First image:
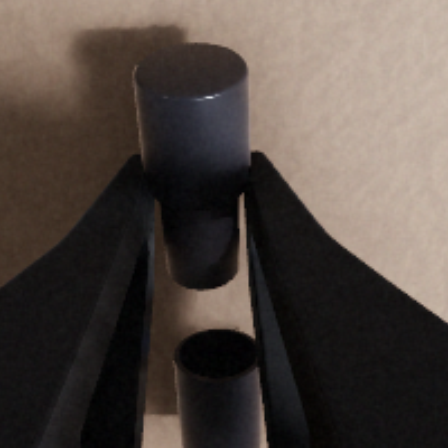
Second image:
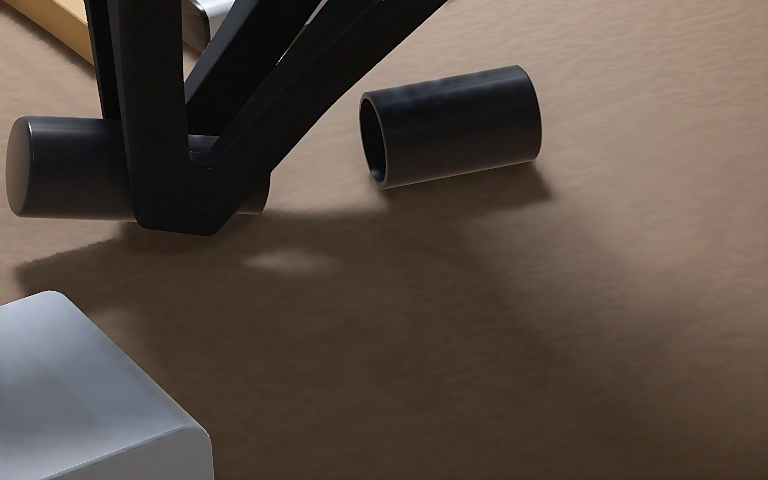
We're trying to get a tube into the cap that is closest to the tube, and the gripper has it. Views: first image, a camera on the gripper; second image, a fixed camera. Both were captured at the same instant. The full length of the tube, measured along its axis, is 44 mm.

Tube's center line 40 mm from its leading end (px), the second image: (37, 166)
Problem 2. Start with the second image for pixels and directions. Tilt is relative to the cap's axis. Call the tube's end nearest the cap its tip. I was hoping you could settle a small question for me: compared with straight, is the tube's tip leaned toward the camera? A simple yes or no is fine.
No
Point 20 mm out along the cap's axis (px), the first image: (214, 276)
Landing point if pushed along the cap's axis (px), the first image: (207, 348)
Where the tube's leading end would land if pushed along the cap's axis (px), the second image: (376, 153)
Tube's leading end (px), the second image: (258, 176)
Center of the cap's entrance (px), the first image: (217, 353)
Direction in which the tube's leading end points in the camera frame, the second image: [0.93, 0.03, 0.36]
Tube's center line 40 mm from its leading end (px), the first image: (192, 87)
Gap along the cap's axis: 21.9 mm
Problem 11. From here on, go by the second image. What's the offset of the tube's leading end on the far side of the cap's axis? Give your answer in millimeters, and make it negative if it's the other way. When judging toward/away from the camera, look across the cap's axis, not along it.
-1.0
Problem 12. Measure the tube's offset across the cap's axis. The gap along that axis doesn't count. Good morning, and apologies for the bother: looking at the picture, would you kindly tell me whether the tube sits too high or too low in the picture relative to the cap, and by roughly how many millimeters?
Too low, by 2.4 mm
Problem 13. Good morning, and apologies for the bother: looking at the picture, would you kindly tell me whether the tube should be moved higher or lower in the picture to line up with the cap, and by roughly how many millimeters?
Higher, by 2.4 mm
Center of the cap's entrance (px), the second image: (372, 140)
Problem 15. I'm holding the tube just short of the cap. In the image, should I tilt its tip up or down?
Up
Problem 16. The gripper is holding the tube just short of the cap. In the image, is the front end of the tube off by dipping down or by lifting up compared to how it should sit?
down
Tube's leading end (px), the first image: (203, 264)
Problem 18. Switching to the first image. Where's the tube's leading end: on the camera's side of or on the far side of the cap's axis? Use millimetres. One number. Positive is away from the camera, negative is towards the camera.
1.6
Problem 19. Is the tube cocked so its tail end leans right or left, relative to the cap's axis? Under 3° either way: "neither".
neither
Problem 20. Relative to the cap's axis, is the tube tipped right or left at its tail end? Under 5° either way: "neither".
neither
